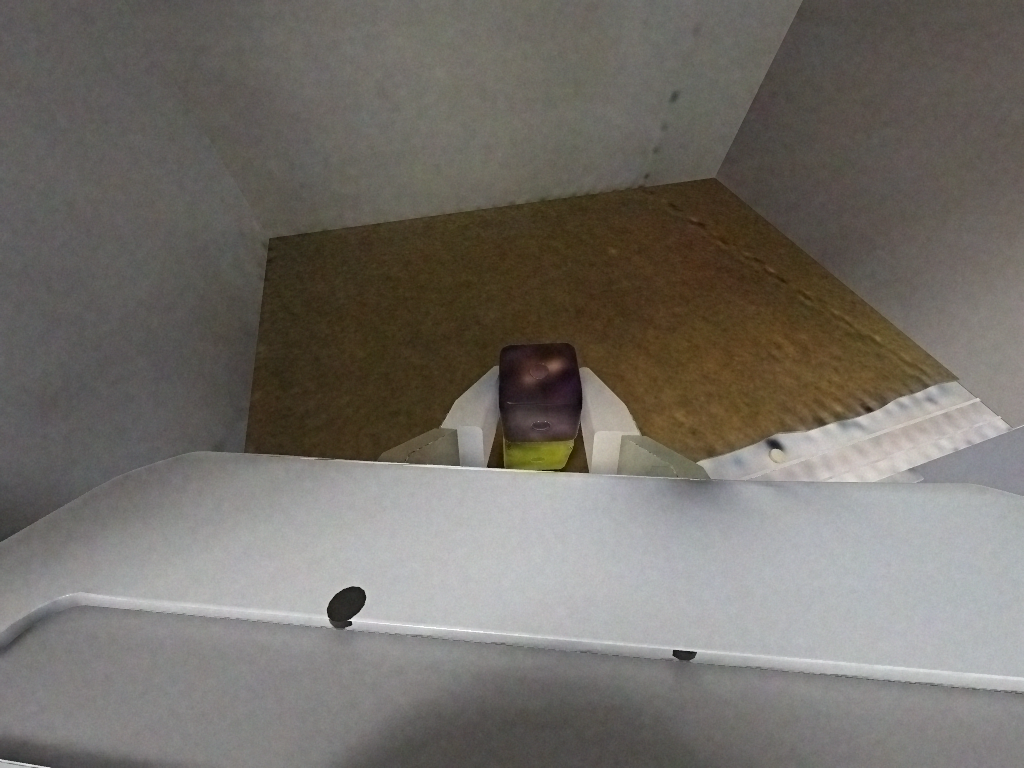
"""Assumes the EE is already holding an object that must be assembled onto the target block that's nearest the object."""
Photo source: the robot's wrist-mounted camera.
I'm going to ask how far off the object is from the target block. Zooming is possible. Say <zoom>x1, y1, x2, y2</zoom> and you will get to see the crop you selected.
<zoom>480, 350, 610, 480</zoom>
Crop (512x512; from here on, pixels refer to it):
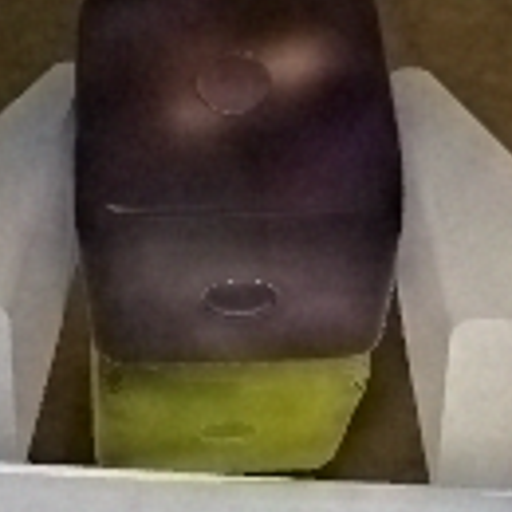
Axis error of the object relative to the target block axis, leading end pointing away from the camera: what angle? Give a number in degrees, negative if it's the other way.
-2
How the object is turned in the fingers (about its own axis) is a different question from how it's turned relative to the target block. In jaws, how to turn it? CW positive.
+5°
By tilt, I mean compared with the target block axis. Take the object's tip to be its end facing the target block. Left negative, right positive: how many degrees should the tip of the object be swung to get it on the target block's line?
-4°
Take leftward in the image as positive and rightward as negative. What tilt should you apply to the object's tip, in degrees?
4°
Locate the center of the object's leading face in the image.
[228, 250]
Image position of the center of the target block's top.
[224, 258]
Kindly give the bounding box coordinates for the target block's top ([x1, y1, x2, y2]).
[94, 148, 368, 381]
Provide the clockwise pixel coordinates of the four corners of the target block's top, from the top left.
[94, 155], [333, 148], [368, 371], [103, 381]
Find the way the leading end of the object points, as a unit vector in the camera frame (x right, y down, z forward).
[0.05, 0.59, 0.80]
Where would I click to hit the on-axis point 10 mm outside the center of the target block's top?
[231, 221]
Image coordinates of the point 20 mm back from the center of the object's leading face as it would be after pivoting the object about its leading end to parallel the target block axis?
[242, 169]
